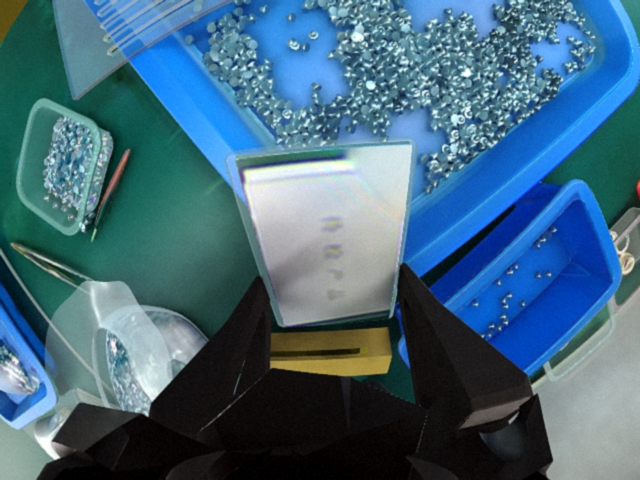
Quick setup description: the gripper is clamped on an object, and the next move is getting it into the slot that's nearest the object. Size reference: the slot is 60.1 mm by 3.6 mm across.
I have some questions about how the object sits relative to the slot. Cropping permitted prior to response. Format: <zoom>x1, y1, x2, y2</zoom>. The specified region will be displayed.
<zoom>240, 100, 540, 400</zoom>
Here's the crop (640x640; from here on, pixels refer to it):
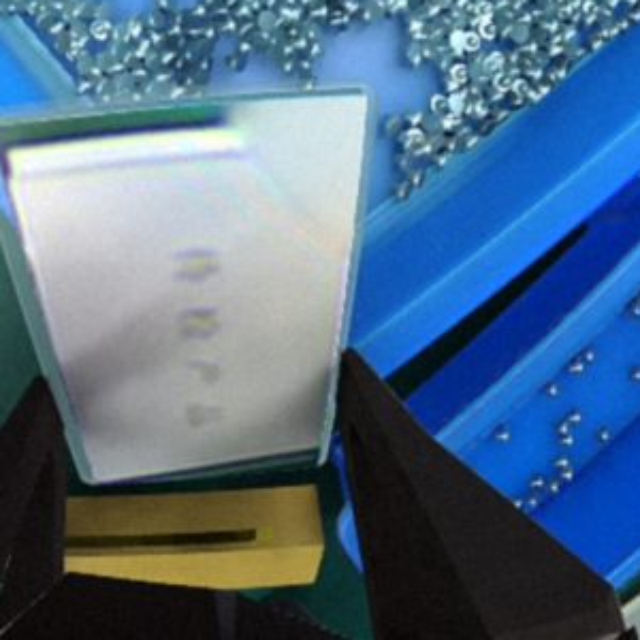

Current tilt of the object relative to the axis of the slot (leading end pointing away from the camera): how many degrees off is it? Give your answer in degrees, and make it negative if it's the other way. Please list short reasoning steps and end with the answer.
If it were straight, the object would be seen about 29° from end-on
It's seen about 30° from end-on
Its tail end leans 30 - 29 = 1° away from the camera, so its leading end points towards the camera
Answer: -1

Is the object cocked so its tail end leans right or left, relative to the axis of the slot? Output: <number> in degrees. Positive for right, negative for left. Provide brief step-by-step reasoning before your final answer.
Leading end at (203, 475)
50 mm back along its center line: (192, 338)
If it were straight, that would be at (191, 344)
The difference has a component of 2.2 px right
At about 5.39 px/mm, that's 2.2 / 5.39 = 0.4 mm
Its tail end leans asin(0.4 / 50) = 0° that way
Answer: 0

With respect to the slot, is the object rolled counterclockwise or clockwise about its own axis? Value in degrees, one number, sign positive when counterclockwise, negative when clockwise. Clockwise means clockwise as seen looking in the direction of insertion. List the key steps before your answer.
Across its leading end, its midline runs from (84, 482) to (323, 463)
Matched to the slot, that would run from (84, 479) to (323, 466)
So it's rolled about 2° counterclockwise
Answer: 2

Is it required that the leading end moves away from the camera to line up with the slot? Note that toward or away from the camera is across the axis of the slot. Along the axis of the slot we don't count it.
no

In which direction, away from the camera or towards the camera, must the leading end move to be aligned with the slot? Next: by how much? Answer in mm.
towards, 1.8 mm
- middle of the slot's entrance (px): (146, 540)
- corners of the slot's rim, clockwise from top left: (39, 536), (255, 529), (256, 541), (38, 548)
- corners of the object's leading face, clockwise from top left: (84, 478), (322, 459), (323, 468), (84, 487)
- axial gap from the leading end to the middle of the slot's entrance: 28.0 mm
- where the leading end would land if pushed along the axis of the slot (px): (208, 523)
